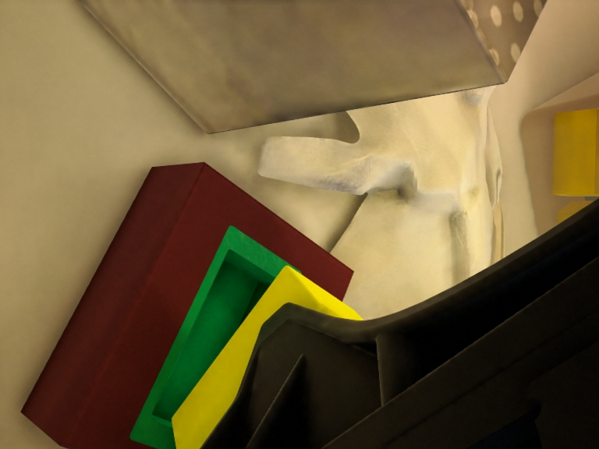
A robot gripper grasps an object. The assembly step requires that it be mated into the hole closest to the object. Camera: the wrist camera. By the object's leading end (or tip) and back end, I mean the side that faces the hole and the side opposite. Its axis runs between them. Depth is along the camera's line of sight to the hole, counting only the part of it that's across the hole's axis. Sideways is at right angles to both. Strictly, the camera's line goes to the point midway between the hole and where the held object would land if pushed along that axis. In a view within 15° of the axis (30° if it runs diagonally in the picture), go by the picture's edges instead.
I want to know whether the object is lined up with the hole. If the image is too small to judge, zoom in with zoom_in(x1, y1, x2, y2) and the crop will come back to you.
zoom_in(10, 99, 360, 449)
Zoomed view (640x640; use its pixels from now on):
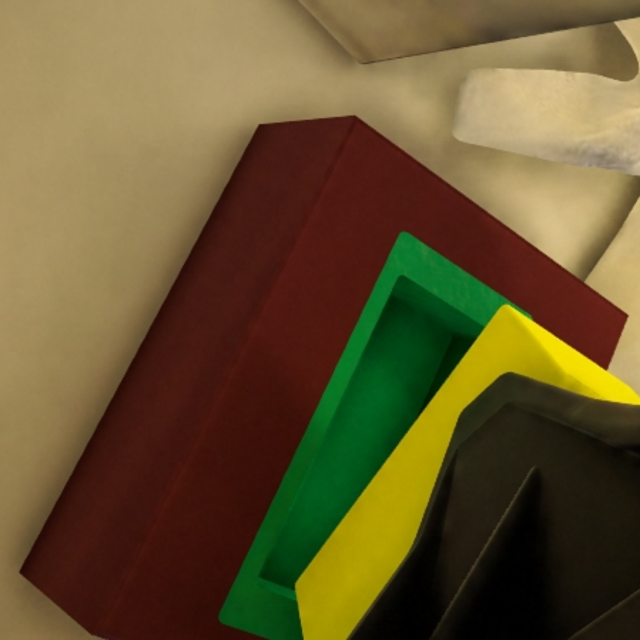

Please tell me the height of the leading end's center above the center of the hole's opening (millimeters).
24.4 mm

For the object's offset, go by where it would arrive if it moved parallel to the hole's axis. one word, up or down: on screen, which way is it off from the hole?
down

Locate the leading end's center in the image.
(465, 483)

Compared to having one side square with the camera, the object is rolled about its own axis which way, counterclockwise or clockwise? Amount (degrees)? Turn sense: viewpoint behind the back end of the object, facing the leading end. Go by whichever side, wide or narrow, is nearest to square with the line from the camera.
counterclockwise, 29°

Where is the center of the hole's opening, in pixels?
(392, 453)

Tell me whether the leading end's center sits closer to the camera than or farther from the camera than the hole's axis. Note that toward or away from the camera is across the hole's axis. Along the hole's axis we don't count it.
closer

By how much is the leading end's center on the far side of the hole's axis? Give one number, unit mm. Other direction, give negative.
-1.2

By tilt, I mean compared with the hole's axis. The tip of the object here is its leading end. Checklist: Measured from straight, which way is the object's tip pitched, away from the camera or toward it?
The tip is pitched 17° away from the camera.

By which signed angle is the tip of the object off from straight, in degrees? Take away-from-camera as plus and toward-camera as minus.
+17°

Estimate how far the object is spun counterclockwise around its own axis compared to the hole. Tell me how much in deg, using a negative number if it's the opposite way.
-2

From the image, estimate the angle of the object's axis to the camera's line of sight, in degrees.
31°

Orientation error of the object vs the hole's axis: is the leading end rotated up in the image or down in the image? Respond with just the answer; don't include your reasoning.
up

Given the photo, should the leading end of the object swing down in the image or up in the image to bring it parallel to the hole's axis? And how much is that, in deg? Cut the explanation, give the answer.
down, 21°

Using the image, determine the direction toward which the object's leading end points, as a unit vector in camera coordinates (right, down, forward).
[-0.29, -0.26, 0.92]

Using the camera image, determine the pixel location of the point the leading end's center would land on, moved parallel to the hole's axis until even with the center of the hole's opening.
(385, 456)
